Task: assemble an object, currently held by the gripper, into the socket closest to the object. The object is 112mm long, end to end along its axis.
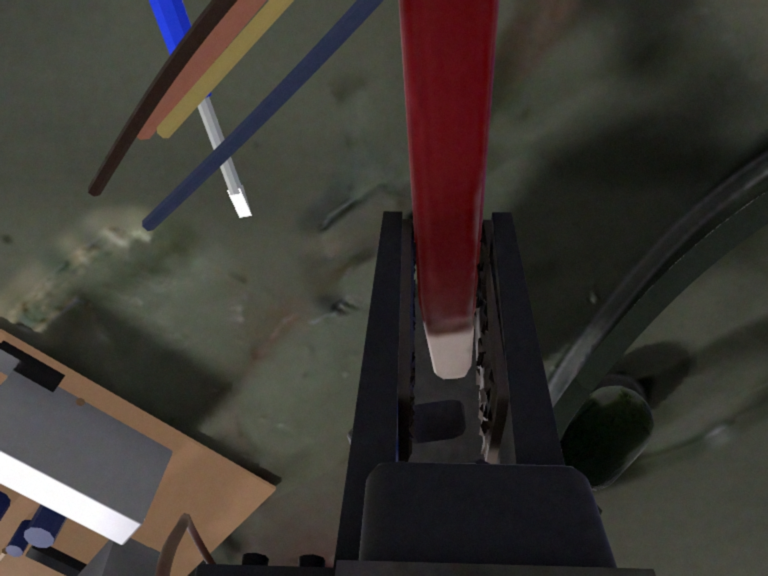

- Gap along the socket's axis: 17.2 mm
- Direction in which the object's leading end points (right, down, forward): [0.07, 0.84, 0.53]
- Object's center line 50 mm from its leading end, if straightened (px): [409, 177]
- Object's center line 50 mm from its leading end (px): [446, 176]
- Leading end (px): [450, 366]

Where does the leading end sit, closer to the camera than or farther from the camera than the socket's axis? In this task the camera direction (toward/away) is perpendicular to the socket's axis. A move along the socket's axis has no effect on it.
Closer

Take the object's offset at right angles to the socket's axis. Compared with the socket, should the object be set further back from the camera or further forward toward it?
Further back
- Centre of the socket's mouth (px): [434, 420]
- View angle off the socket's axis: 50 degrees
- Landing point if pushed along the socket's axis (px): [462, 419]

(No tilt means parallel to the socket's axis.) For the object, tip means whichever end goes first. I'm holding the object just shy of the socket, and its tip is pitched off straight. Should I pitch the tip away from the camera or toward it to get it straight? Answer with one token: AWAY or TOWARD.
TOWARD

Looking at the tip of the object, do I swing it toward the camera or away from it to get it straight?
Toward

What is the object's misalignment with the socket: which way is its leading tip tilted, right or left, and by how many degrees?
Left, 9 degrees

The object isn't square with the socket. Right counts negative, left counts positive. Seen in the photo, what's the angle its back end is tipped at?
-9°
